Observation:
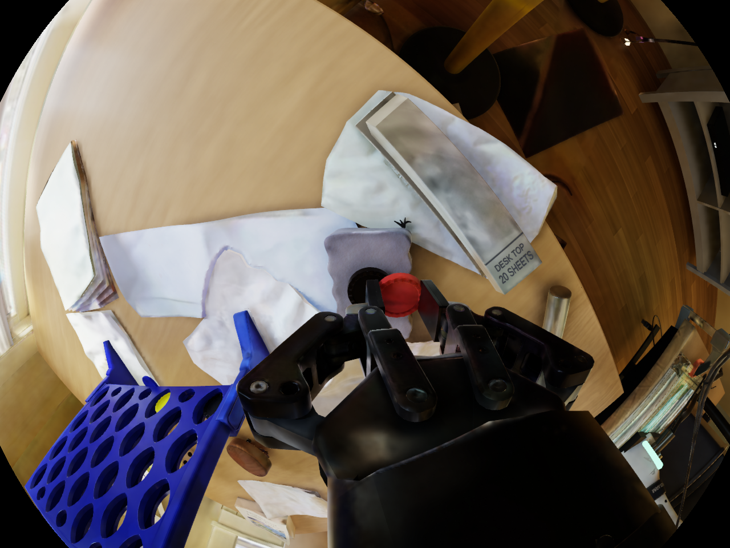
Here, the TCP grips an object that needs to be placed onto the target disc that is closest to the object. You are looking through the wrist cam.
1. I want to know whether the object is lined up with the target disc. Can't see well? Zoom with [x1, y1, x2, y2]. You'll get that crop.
[330, 200, 500, 370]
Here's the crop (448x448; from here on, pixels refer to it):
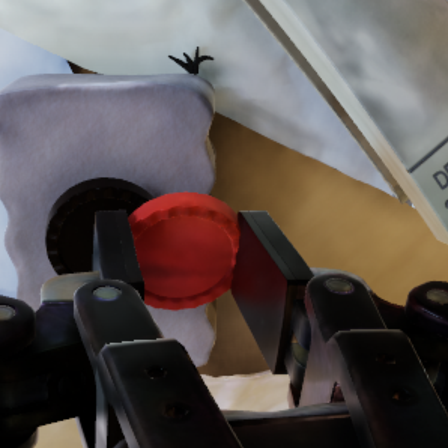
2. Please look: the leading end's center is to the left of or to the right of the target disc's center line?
Right
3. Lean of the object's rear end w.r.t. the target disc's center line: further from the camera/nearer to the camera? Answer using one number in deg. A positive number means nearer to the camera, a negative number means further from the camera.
-11
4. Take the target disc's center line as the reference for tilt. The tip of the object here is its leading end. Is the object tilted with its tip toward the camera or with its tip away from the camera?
It's tilted 11° with its tip toward the camera.
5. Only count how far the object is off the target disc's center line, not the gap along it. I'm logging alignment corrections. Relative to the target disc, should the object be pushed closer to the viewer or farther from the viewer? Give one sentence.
It should be pushed farther from the viewer.
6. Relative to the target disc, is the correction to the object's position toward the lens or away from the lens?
Away from the lens
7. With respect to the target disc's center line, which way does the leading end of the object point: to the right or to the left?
Left
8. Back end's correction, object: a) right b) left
b
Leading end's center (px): [180, 245]
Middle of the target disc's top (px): [108, 246]
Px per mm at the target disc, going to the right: 4.0
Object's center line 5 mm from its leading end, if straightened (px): [182, 255]
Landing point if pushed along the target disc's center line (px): [179, 235]
